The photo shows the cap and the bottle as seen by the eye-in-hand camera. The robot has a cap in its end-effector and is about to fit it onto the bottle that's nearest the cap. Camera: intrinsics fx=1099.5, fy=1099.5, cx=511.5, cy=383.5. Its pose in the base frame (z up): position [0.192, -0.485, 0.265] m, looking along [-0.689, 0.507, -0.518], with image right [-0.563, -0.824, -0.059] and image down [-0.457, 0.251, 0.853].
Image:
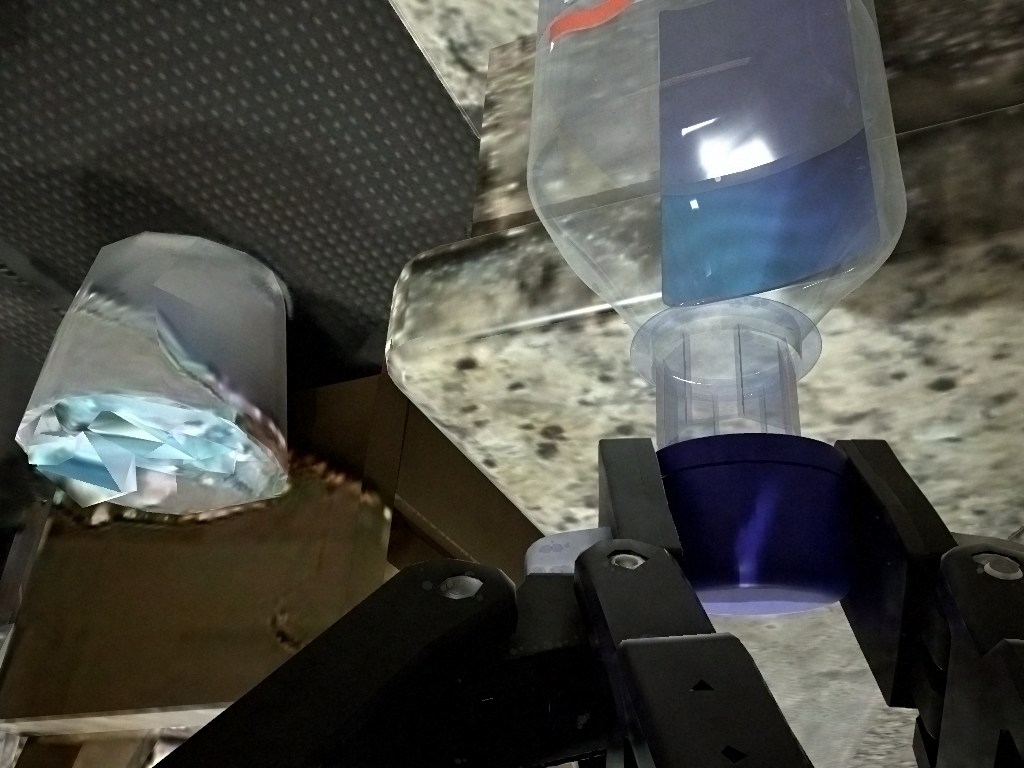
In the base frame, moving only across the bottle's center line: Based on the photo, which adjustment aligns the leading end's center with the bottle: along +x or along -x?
-x

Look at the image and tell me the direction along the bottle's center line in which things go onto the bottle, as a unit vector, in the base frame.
[0.00, 0.00, -1.00]

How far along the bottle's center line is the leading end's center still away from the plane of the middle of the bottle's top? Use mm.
10.2 mm

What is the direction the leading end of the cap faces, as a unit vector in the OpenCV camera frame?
[0.03, -0.93, 0.36]

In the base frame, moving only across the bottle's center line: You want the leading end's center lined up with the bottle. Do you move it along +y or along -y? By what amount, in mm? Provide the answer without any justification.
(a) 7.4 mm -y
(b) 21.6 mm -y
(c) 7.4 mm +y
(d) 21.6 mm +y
c

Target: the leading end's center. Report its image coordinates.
(742, 463)

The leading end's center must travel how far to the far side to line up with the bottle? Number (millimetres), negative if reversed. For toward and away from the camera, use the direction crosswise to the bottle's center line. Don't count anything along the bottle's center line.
14.3

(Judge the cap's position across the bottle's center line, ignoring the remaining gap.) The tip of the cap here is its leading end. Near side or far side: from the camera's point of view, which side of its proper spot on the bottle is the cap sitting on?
Near side

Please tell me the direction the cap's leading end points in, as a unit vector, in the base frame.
[0.16, -0.07, -0.98]

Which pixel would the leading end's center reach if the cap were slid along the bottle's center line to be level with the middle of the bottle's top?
(739, 404)

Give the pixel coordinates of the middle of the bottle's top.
(729, 448)

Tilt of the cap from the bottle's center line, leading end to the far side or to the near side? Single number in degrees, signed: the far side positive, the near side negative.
-10

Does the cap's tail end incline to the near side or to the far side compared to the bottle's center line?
Far side

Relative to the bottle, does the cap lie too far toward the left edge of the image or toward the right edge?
It lies too far toward the right edge.

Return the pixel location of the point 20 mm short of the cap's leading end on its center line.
(749, 598)

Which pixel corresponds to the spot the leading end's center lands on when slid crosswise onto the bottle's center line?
(732, 504)

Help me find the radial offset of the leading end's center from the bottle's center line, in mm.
14.4 mm
